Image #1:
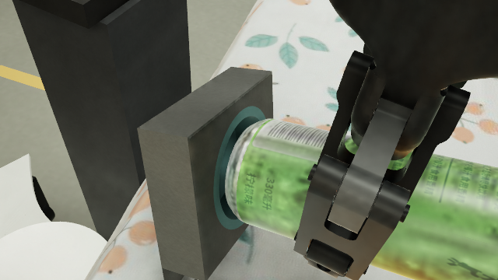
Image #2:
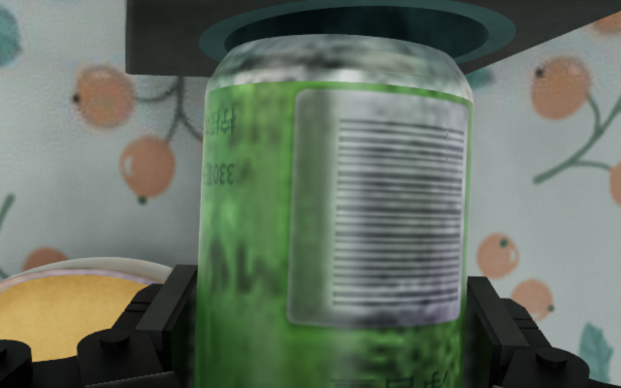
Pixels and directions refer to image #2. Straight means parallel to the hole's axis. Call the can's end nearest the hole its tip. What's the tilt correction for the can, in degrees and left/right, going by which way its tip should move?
4° left
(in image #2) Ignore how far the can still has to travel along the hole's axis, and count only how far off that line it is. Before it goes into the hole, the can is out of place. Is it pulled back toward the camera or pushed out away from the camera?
Pulled back
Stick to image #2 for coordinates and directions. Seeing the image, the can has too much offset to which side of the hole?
The left
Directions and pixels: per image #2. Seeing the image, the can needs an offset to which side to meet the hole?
The right
